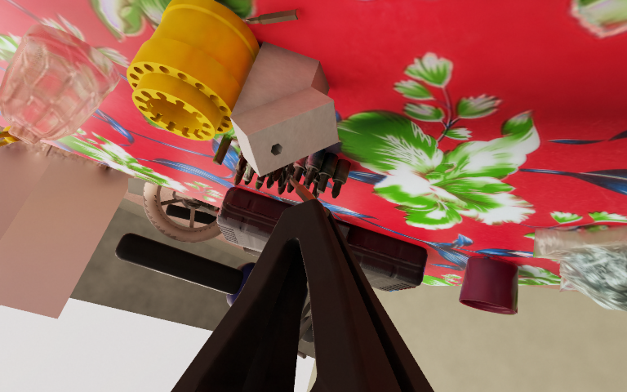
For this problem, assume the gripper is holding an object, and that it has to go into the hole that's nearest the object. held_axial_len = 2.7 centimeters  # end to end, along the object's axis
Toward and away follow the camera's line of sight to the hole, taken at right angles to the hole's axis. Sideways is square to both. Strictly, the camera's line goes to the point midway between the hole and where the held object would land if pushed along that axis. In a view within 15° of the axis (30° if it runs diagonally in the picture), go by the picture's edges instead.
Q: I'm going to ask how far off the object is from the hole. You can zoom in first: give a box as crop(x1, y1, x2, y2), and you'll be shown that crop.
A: crop(220, 130, 320, 230)
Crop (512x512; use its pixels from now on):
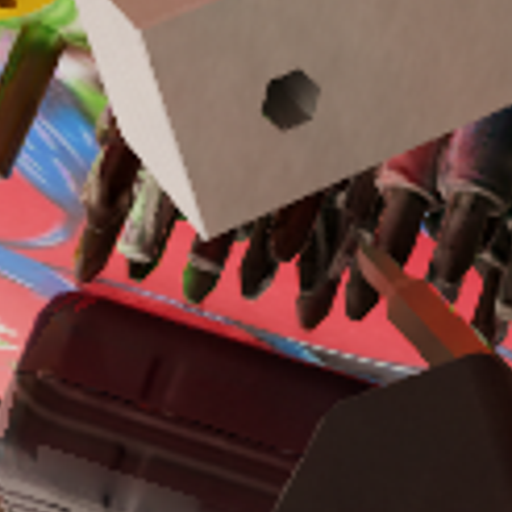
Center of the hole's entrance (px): x=290, y=100
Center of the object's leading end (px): x=361, y=248
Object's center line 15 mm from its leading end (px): x=451, y=346
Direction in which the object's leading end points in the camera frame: [-0.48, -0.50, 0.72]
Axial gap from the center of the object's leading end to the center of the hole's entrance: 0.0188 m
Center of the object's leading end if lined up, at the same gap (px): x=389, y=200
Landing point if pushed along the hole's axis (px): x=266, y=144

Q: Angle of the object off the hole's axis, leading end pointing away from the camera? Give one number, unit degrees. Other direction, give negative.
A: 0

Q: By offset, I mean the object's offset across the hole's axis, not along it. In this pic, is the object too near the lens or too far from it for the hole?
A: Too far

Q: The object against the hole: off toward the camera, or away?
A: away
